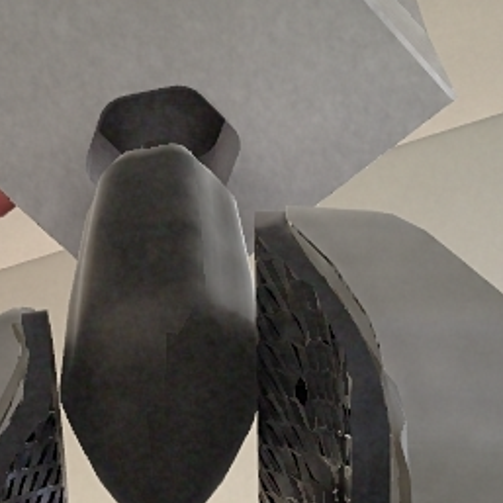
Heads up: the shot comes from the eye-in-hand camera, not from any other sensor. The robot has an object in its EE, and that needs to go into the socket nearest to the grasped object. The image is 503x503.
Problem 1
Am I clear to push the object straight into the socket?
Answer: No. Tilt the object's back end 5 degrees nearer to the camera, pivoting on its leading end. Shift the object 3.0 mm further from the camera. Then push it straight in.

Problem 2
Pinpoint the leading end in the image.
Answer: (160, 158)

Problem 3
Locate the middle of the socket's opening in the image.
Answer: (162, 155)

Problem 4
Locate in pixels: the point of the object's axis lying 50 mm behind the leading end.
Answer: (162, 460)

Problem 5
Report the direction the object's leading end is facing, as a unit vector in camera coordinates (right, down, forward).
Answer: [0.01, -0.57, 0.83]

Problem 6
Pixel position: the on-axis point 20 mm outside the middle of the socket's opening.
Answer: (164, 237)

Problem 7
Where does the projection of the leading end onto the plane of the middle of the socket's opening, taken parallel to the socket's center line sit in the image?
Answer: (159, 133)
